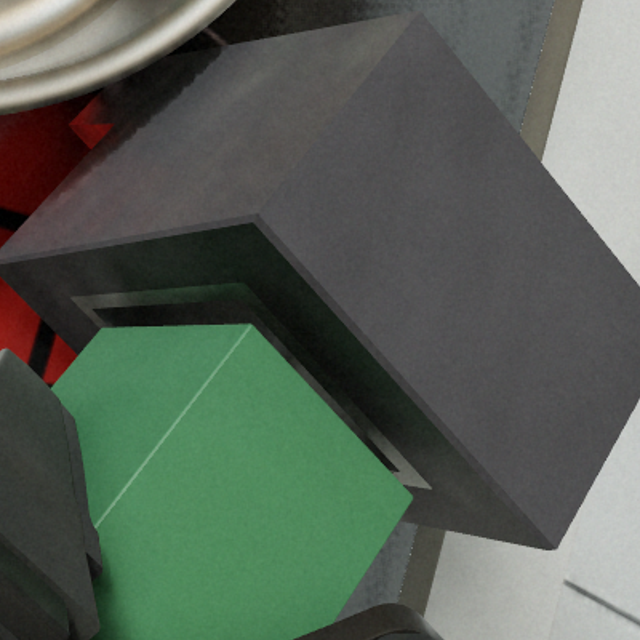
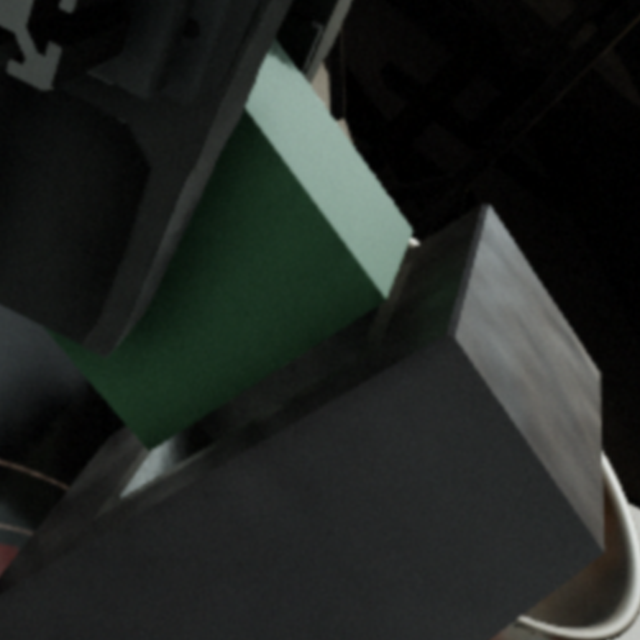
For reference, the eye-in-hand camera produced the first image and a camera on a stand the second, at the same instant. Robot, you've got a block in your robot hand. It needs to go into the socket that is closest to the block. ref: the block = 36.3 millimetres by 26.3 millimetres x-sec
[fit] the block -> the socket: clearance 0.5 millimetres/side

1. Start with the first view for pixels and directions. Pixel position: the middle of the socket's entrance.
(232, 383)

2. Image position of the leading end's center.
(243, 403)

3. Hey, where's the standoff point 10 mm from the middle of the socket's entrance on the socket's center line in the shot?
(182, 448)

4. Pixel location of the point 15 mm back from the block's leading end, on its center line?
(164, 510)

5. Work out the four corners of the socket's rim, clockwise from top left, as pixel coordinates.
(91, 308), (241, 299), (400, 472), (224, 446)

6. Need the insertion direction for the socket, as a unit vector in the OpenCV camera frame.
[0.59, -0.68, 0.43]

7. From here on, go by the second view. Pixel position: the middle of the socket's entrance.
(259, 384)

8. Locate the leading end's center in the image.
(286, 338)

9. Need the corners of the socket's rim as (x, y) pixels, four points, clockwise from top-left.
(183, 405), (392, 276), (357, 357), (117, 500)

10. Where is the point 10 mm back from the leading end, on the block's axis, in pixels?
(237, 275)

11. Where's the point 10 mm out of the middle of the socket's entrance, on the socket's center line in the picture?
(212, 322)

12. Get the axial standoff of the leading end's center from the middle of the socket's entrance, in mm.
3

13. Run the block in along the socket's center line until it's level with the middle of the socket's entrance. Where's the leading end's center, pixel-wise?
(301, 358)

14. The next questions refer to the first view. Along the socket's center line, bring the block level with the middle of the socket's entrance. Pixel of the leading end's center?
(259, 382)

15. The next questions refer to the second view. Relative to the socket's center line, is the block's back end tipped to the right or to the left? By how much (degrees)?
1° left

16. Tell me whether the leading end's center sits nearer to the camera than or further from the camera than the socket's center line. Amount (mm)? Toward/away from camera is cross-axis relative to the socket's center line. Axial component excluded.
2 mm nearer

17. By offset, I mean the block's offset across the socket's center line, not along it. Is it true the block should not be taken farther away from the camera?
No

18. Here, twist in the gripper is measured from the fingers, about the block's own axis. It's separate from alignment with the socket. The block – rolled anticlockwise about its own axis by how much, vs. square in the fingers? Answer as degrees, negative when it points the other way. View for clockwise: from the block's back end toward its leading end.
2

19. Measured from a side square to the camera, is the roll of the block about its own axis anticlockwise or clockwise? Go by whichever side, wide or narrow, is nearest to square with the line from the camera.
clockwise

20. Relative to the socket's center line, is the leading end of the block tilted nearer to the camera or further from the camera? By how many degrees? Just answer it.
0°
